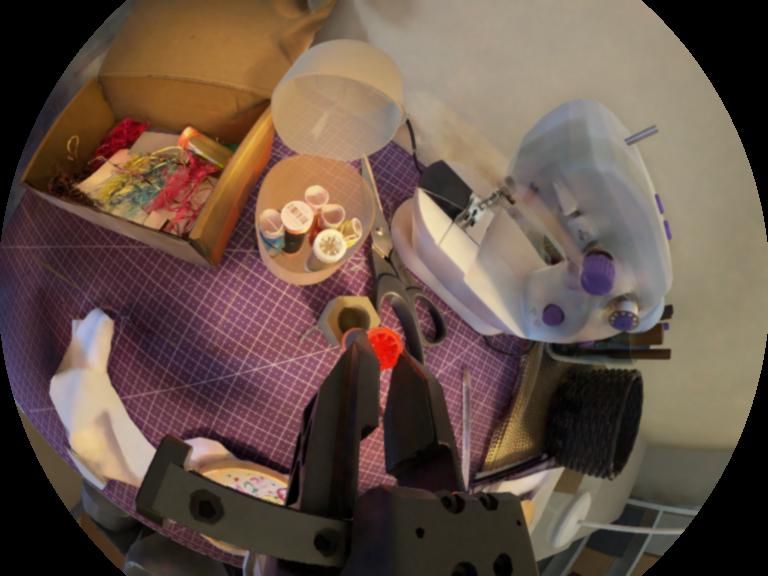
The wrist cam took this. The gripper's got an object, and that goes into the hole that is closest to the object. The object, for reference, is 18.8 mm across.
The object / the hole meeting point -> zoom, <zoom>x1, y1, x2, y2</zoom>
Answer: <zoom>300, 280, 420, 400</zoom>
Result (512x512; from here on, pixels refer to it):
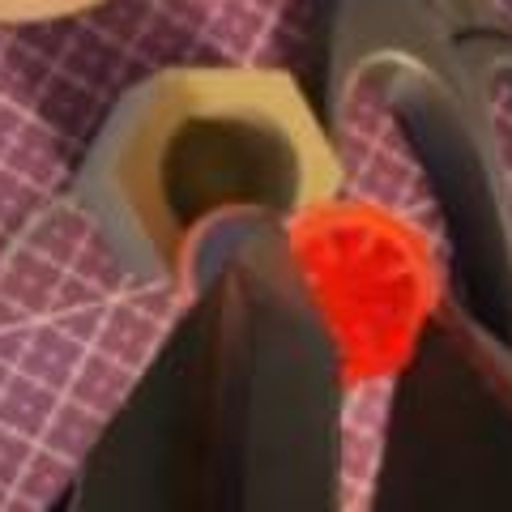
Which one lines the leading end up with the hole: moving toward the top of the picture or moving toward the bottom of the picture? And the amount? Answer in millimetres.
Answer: 13.9 mm up
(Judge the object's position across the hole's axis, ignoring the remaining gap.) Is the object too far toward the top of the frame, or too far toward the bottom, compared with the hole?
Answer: Too far toward the bottom
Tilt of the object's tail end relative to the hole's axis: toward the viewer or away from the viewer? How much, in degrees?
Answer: 6° toward
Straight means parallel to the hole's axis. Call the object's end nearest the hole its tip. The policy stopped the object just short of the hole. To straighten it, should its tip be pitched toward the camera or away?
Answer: Its tip should be pitched toward the camera.
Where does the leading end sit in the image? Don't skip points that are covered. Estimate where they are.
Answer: [239, 268]
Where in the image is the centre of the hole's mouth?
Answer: [232, 175]
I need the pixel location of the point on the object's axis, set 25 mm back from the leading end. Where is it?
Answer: [280, 277]
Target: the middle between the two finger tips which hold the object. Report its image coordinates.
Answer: [346, 274]
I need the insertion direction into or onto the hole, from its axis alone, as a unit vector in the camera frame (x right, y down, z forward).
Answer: [-0.40, 0.15, 0.90]
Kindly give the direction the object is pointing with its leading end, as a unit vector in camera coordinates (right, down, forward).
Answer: [-0.30, 0.15, 0.94]
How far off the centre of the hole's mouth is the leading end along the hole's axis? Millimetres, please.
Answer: 5.1 mm
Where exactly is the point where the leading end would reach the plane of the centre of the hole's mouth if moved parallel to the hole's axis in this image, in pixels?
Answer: [229, 266]
